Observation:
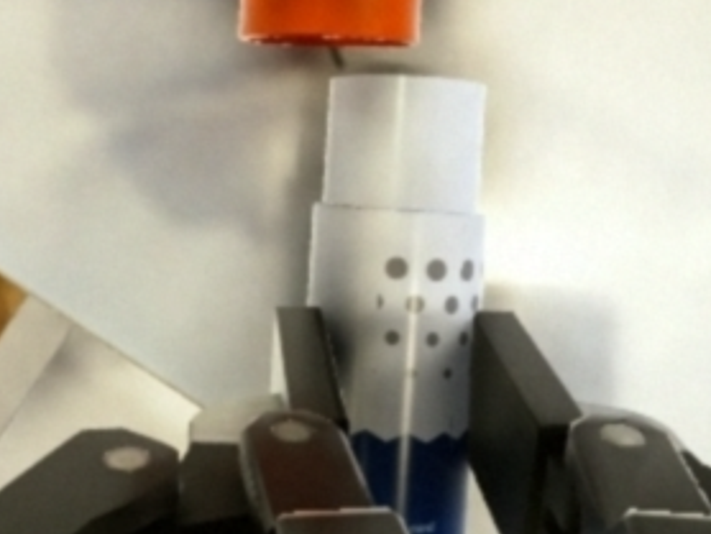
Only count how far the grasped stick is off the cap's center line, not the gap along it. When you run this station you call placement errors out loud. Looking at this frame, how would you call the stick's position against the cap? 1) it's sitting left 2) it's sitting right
2

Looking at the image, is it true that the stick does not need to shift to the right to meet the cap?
Yes

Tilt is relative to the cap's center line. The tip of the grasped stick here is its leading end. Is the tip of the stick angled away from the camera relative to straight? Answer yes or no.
yes

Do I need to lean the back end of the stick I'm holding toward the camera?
No.
